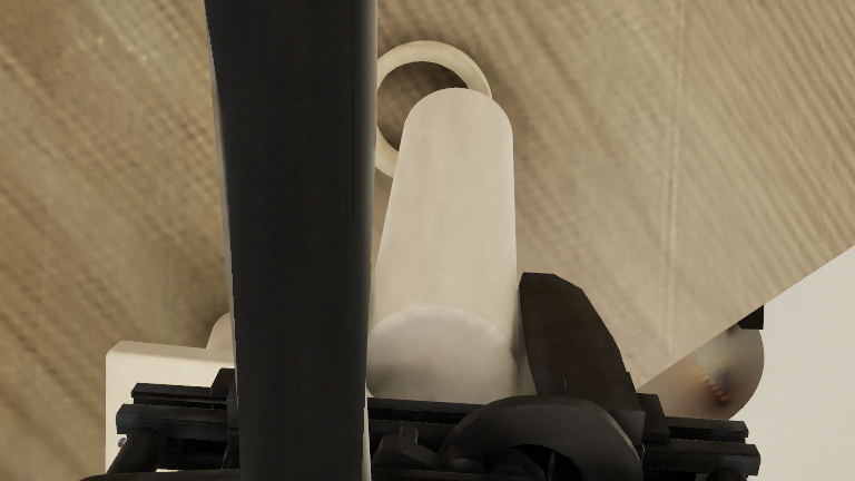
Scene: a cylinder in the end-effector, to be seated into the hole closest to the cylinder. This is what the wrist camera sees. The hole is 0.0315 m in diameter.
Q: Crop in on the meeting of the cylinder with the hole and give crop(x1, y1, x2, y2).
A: crop(230, 31, 680, 481)
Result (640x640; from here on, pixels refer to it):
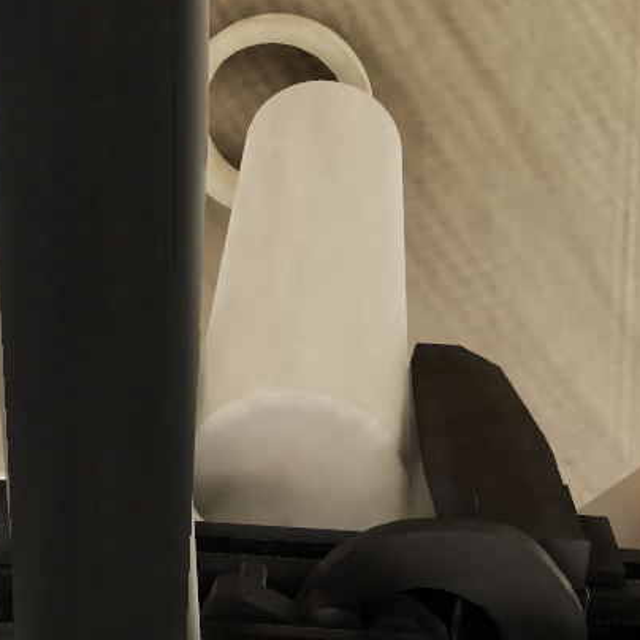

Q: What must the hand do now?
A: Swing the cylinder's tail end 17.5° toward the top of the picture, pivoting on its leading end. Shift the cylinder 11.1 mm to the left and 2.3 mm toward the top of the picture. Then push it straight in.

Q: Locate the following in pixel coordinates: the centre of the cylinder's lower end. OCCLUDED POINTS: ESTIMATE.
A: (323, 152)

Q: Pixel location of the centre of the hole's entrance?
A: (272, 122)

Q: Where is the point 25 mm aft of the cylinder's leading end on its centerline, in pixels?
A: (314, 220)

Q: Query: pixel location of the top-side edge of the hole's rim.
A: (272, 41)

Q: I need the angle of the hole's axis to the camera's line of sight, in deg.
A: 9.8

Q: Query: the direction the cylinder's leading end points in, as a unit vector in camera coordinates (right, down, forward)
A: [0.09, -0.57, 0.82]

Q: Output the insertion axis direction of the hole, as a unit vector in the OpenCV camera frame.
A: [0.07, -0.29, 0.95]

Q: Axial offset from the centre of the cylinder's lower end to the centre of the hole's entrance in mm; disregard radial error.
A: Unclear when looking along the axis: about 4 to 30 mm. A side view would help.

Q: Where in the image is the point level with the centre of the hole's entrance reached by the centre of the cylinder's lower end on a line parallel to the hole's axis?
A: (326, 134)

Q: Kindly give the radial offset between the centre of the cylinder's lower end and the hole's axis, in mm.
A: 11.4
